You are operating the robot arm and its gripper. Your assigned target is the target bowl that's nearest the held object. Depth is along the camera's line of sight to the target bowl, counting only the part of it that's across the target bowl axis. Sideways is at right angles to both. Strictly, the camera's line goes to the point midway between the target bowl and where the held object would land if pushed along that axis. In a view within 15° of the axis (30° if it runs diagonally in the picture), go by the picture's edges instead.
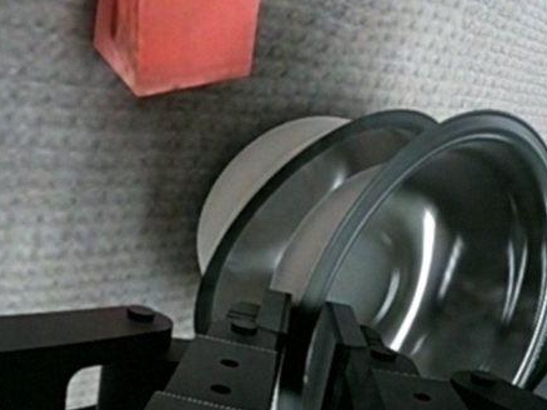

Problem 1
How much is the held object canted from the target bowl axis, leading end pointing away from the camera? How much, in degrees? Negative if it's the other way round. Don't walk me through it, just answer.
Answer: 16
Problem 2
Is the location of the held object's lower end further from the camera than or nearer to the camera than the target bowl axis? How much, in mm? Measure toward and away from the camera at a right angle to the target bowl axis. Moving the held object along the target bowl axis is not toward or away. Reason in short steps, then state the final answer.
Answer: Leading end at [354, 285], target bowl at [338, 256]
Gap along the axis ≈ 26.4 mm
Pushed straight in, it lands at [307, 240]
Its miss has a component of 33.2 px nearer to the camera
Scale that way ≈ 1.31 px/mm
Offset = 33.2 / 1.31 = 25.3 mm
=> 25.3 mm nearer
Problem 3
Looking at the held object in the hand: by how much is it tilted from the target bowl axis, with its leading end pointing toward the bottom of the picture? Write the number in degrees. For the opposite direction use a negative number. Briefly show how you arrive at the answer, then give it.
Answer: Leading end at [354, 285]
30 mm back along its center line: [420, 316]
If it were straight, that would be at [415, 341]
The difference has a component of 22.2 px toward the top of the picture
At about 3.15 px/mm, that's 22.2 / 3.15 = 7.0 mm
Its rear end leans asin(7.0 / 30) = 13° that way, so its leading end points toward the bottom of the picture
=> 13
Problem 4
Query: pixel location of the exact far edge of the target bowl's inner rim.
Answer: [380, 296]
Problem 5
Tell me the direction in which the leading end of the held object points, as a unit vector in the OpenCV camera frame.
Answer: [-0.68, -0.18, 0.71]
